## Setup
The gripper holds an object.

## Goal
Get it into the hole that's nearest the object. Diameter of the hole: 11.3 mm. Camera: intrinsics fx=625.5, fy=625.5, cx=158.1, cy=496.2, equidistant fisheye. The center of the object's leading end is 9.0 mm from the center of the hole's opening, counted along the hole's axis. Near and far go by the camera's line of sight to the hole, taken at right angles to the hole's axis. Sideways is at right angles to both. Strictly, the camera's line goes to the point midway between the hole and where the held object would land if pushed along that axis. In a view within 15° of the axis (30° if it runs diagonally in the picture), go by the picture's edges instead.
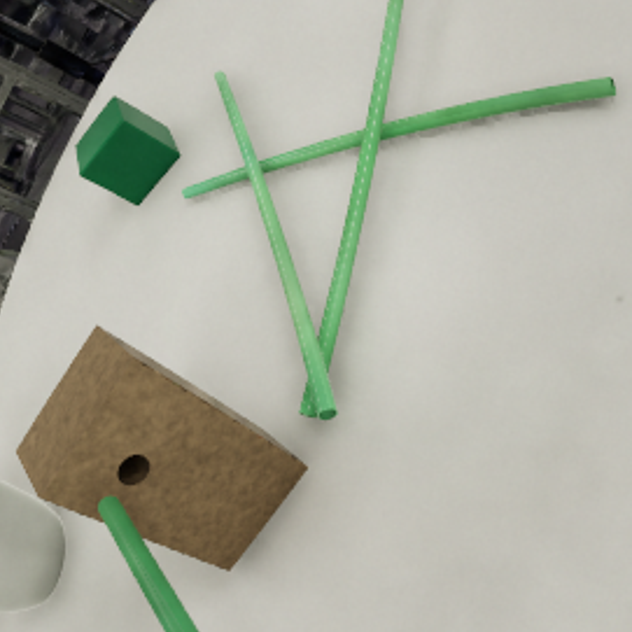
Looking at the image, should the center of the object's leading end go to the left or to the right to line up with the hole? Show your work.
Leading end at [108, 505], hole at [134, 470]
Gap along the axis ≈ 9.0 mm
Pushed straight in, it lands at [98, 490]
Its miss has a component of 40.6 px to the left
Scale that way ≈ 3.13 px/mm
Offset = 40.6 / 3.13 = 13.0 mm
Answer: Right
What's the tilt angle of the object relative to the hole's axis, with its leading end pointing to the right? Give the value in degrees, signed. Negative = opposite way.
2
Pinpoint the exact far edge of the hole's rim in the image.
[141, 481]
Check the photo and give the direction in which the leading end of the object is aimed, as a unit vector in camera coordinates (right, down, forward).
[-0.37, -0.52, 0.78]
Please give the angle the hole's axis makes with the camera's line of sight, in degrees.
38
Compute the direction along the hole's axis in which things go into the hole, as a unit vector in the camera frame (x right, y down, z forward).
[-0.41, -0.52, 0.75]
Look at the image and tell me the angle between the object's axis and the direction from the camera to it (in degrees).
37
